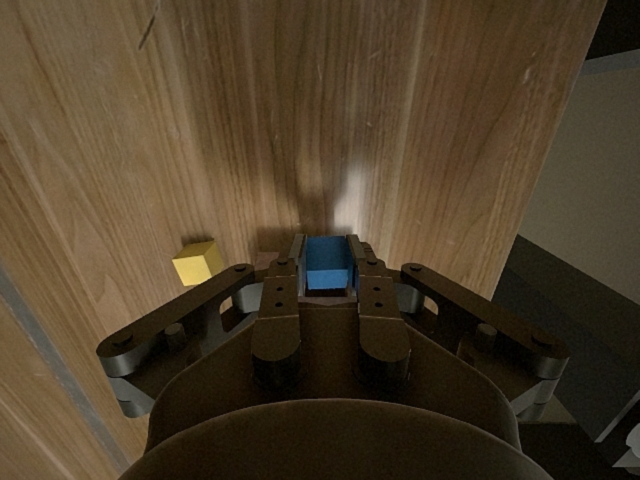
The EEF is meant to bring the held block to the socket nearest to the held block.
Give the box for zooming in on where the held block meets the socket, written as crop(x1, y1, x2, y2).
crop(260, 230, 360, 330)
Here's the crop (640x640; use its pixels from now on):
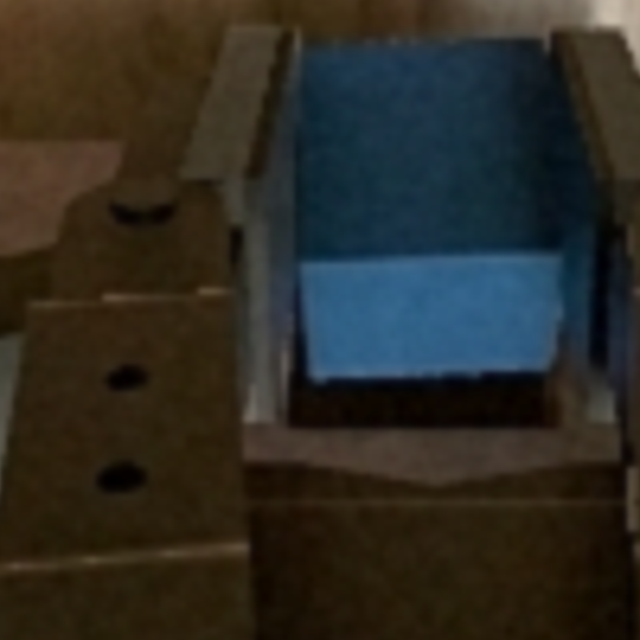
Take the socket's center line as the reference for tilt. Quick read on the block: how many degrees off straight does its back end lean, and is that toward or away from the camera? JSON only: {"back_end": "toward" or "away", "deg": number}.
{"back_end": "toward", "deg": 5}
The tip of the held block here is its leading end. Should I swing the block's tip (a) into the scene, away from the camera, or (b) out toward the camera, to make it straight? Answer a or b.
b
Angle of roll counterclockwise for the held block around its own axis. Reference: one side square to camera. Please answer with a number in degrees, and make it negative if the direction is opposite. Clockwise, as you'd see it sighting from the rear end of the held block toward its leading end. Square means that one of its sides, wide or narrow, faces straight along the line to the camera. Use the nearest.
4
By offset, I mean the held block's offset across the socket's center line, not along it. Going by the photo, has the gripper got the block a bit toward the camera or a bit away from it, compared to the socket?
A bit away from the camera, 3.1 mm.
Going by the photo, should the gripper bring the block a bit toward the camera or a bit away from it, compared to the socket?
A bit toward the camera, 3.1 mm.
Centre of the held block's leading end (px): (424, 268)
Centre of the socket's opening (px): (417, 307)
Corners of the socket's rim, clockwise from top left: (288, 197), (543, 197), (562, 429), (276, 429)
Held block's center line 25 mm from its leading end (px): (427, 144)
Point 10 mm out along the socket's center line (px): (419, 255)
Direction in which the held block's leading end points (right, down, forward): [0.01, 0.58, 0.82]
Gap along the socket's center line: 3.0 mm
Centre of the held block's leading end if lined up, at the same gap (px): (418, 292)
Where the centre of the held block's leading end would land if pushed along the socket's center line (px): (424, 283)
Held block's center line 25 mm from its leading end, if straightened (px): (429, 125)
